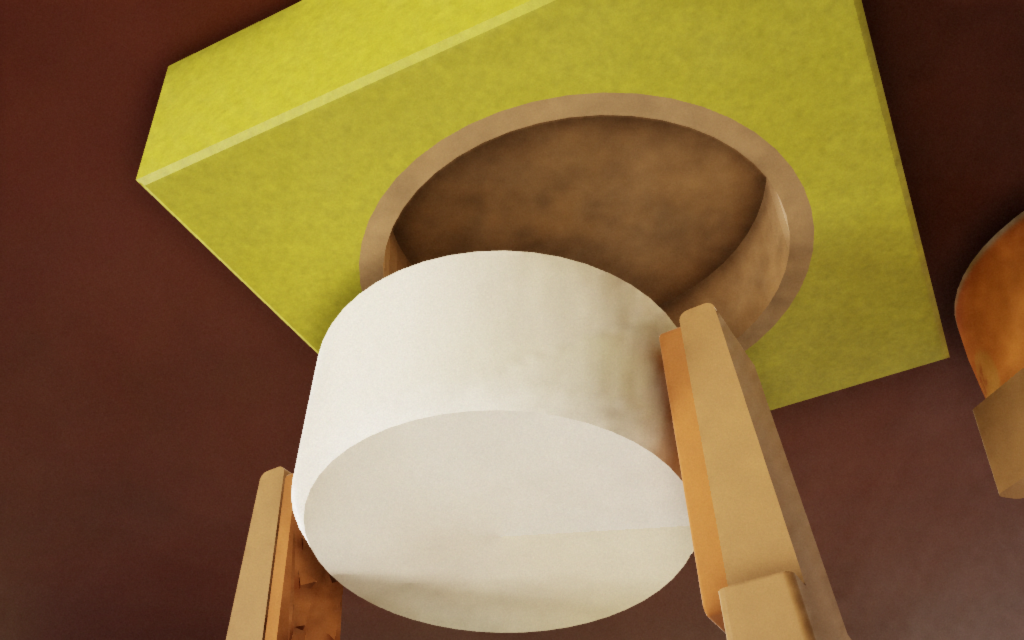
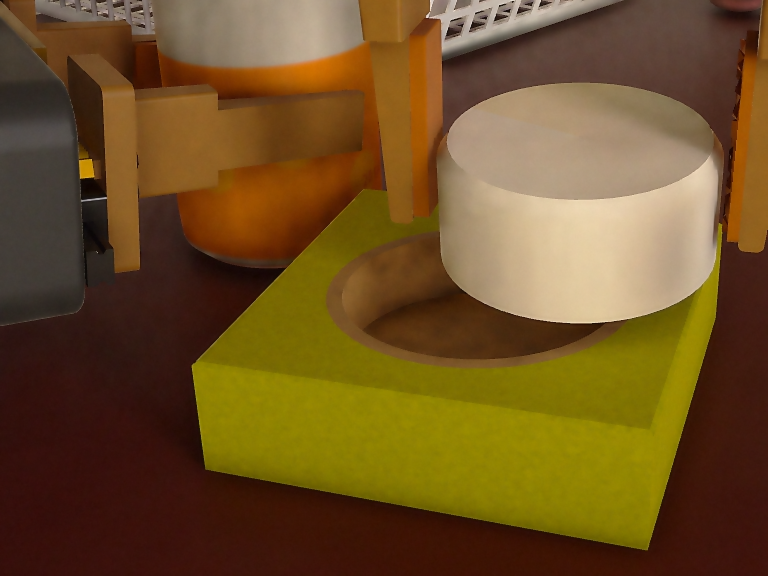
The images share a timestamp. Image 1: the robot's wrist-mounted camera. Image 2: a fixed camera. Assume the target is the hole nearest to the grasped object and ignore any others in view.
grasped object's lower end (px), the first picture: (504, 391)
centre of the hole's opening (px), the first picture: (586, 276)
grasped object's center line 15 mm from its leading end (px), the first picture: (502, 481)
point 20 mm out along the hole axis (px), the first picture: (602, 400)
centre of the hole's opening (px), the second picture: (480, 290)
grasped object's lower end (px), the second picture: (576, 247)
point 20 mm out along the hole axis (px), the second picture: (478, 193)
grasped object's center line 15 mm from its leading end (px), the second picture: (577, 177)
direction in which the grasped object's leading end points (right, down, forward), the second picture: [0.06, 0.84, 0.53]
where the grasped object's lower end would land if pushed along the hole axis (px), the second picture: (575, 280)
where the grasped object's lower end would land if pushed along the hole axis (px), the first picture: (502, 351)
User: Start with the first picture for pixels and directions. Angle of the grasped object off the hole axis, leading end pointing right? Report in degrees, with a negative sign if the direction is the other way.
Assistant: +3
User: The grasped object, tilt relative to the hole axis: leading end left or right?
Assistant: right
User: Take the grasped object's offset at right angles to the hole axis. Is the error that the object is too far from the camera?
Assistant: Yes
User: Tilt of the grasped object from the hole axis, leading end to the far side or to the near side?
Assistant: far side
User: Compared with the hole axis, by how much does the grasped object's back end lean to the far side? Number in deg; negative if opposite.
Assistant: -5
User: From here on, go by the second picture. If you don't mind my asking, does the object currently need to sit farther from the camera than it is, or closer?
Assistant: closer
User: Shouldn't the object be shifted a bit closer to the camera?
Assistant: Yes
